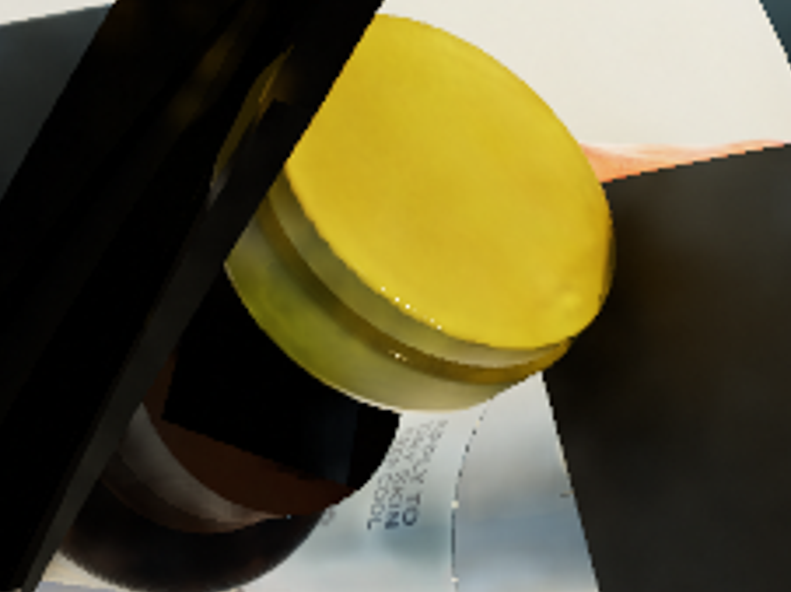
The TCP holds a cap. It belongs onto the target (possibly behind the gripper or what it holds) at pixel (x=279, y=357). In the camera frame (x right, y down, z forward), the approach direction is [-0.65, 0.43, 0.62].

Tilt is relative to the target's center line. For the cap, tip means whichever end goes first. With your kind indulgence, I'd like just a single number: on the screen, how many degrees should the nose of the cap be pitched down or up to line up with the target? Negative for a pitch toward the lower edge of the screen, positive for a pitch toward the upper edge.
+12°

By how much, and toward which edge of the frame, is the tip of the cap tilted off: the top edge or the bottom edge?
12° toward the bottom edge

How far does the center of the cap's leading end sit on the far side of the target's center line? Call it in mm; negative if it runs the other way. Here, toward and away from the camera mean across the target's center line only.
15

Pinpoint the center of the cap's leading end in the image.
x=390, y=236

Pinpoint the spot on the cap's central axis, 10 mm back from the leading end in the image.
x=440, y=184

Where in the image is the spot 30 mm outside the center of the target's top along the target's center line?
x=487, y=264

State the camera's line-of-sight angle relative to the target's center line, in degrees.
34 degrees

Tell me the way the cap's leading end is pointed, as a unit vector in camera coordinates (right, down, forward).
[-0.53, 0.60, 0.60]

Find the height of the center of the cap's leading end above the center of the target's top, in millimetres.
7 mm

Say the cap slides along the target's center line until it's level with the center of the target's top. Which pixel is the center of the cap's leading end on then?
x=350, y=258

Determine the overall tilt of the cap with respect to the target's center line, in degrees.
12 degrees
